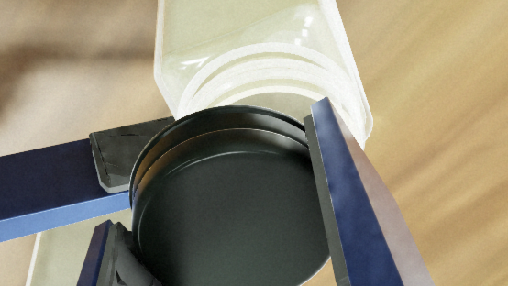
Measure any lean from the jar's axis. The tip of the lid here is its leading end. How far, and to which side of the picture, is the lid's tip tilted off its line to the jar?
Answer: 2.4° to the left
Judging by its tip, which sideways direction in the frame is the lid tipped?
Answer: Left
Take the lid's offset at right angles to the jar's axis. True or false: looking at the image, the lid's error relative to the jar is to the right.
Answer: False
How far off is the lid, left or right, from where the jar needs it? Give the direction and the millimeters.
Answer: 9 mm left
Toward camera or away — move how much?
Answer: 5 mm toward the camera.
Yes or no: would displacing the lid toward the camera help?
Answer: Yes
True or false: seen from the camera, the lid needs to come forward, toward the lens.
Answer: True
